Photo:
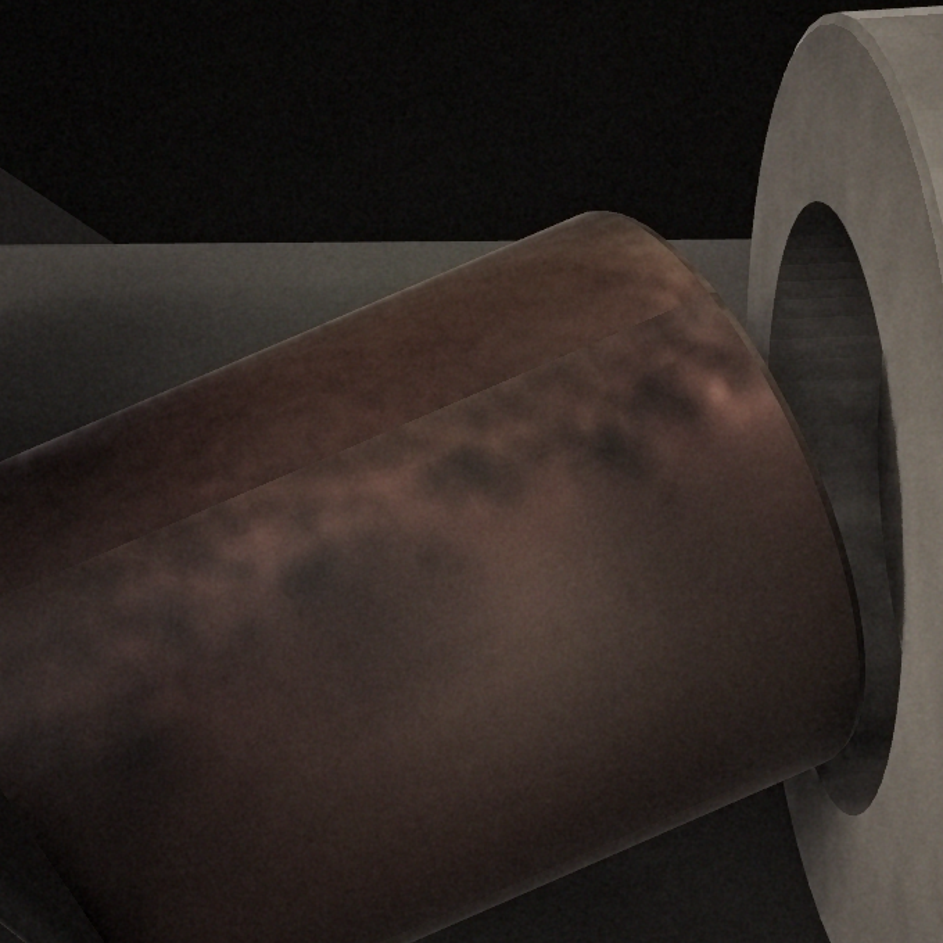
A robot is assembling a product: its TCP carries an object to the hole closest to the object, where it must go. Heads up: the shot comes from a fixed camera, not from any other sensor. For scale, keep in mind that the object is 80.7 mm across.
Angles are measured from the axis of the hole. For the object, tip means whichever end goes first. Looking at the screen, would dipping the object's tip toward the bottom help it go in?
Yes
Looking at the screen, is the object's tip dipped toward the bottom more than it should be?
No
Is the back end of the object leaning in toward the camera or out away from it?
toward
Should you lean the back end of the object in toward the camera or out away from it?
away
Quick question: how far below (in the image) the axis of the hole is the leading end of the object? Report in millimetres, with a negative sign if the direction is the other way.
-3.2
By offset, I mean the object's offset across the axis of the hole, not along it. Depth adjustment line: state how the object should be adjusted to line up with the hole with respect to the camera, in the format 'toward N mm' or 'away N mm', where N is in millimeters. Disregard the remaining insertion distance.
toward 1.9 mm
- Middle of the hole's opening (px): [819, 503]
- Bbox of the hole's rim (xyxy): [766, 202, 903, 813]
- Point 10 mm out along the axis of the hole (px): [745, 506]
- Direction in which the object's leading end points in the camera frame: [0.90, -0.36, 0.22]
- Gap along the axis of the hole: 17.5 mm
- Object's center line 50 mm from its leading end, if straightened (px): [331, 501]
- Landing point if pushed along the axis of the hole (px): [815, 480]
